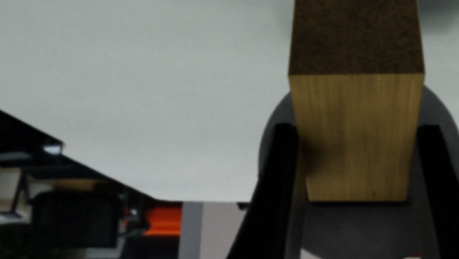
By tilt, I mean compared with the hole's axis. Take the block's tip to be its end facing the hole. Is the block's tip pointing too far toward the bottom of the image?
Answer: Yes
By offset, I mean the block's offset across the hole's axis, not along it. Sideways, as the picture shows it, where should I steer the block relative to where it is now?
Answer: Further right
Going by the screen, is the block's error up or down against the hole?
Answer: The error is down on the screen.
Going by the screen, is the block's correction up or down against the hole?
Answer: The correction is up on the screen.
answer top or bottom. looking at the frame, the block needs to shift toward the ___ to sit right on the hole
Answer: top
